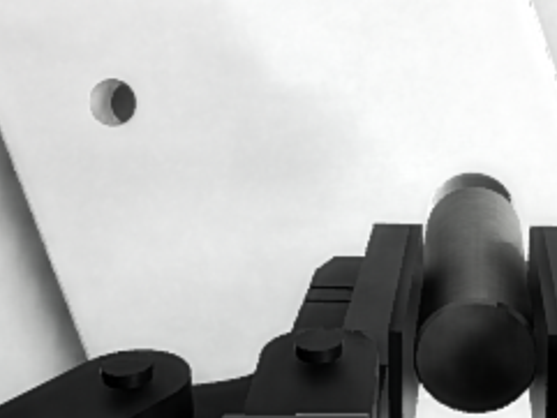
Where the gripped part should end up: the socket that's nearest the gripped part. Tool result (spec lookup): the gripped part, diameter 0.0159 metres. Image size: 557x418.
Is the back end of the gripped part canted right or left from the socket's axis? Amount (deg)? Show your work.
Leading end at [473, 231]
30 mm back along its center line: [474, 300]
If it were straight, that would be at [476, 253]
The difference has a component of 1.0 px left
At about 7.08 px/mm, that's 1.0 / 7.08 = 0.1 mm
Its back end leans asin(0.1 / 30) = 0° that way
Answer: 0°
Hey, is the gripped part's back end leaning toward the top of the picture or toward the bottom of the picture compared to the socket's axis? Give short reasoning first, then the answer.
Leading end at [473, 231]
30 mm back along its center line: [474, 300]
If it were straight, that would be at [476, 253]
The difference has a component of 47.1 px toward the bottom of the picture
At about 7.02 px/mm, that's 47.1 / 7.02 = 6.7 mm
Its back end leans asin(6.7 / 30) = 13° that way, so its leading end points toward the top of the picture
Answer: down
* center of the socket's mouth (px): [471, 215]
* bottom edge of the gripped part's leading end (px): [473, 276]
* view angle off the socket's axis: 5°
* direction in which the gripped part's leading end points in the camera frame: [0.01, -0.30, 0.95]
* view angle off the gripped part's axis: 19°
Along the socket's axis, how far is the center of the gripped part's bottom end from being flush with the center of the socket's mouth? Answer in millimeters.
Can't tell exactly from nearly end-on: about 13 to 36 mm. A look from the side would settle it.
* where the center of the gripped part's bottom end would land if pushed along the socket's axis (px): [471, 215]
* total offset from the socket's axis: 0.2 mm
